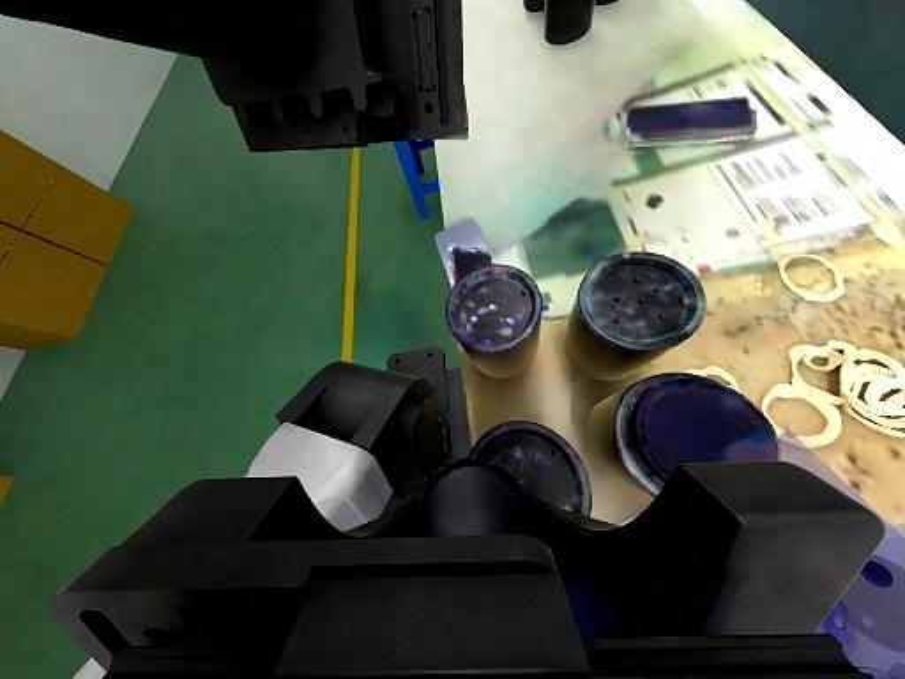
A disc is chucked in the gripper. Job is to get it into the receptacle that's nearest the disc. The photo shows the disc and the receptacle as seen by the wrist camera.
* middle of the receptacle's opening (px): (523, 485)
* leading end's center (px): (473, 515)
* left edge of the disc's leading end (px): (420, 514)
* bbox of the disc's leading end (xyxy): [420, 457, 527, 582]
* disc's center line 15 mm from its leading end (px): (474, 522)
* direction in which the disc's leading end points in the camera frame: [0.04, 0.37, 0.93]

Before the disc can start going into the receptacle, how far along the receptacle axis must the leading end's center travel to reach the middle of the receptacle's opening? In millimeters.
Can't tell exactly from nearly end-on: roughly 0 to 19 mm. A side view would help.
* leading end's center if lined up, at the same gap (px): (523, 488)
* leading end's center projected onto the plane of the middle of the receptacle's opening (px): (476, 511)

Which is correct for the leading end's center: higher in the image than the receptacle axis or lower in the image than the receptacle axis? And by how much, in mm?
lower, 14.2 mm
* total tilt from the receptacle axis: 13°
